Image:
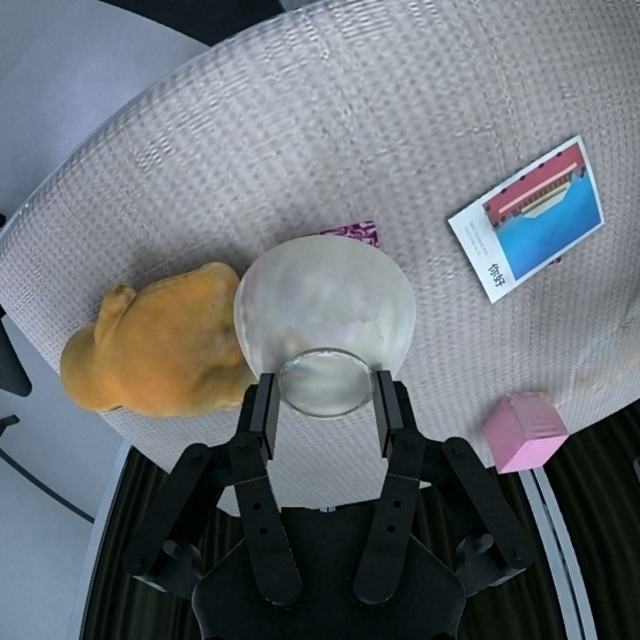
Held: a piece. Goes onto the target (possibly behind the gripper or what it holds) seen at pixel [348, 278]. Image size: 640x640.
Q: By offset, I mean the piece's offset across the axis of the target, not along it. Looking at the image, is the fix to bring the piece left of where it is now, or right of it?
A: The fix is to bring it right.
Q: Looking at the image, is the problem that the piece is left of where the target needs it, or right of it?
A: It's left of it.
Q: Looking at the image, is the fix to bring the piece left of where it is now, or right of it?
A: The fix is to bring it right.
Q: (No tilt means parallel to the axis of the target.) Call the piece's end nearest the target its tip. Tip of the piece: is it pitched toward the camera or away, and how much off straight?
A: Away, 2°
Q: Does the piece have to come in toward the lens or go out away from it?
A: out
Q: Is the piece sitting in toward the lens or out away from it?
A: in
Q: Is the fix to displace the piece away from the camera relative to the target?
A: Yes
